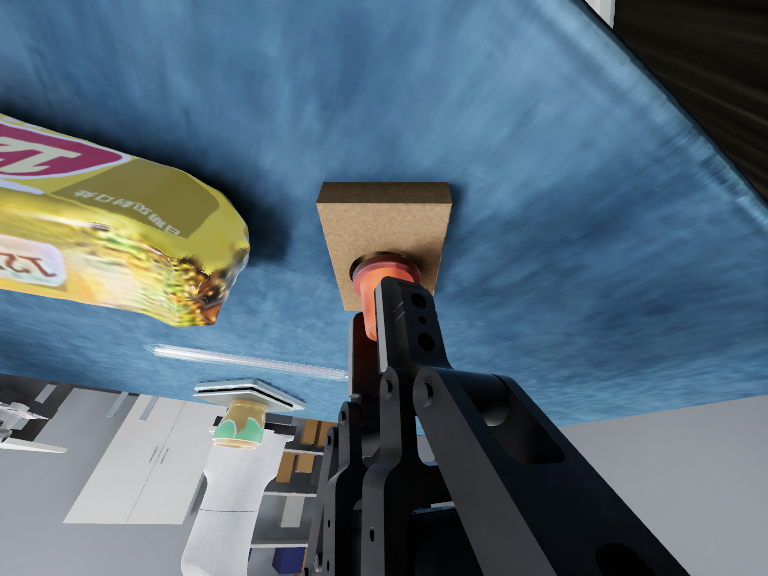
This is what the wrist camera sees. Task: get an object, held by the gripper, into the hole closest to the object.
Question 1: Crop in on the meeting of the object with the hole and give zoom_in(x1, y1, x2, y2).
zoom_in(300, 200, 450, 350)
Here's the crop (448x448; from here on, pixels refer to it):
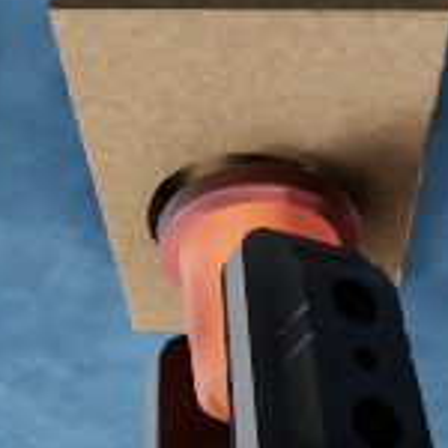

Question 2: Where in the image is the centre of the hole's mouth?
(250, 228)

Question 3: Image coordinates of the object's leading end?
(258, 231)

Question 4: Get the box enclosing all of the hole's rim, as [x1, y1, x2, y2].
[147, 152, 354, 288]

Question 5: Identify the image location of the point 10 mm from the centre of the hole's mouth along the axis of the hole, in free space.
(247, 274)

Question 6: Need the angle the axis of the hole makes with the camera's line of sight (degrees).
50°

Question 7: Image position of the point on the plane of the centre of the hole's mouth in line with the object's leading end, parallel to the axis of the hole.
(259, 215)

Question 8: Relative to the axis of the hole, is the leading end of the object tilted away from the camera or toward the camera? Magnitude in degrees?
Toward, 1°

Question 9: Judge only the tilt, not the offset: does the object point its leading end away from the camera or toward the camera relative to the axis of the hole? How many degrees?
Toward, 1°

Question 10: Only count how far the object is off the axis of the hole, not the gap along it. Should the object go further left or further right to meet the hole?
left

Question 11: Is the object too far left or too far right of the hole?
right

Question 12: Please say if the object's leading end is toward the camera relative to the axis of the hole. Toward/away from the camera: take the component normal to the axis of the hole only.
Yes

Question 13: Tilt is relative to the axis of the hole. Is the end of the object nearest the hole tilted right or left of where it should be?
left

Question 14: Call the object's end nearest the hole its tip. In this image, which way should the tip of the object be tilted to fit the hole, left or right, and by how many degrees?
Right, 5 degrees
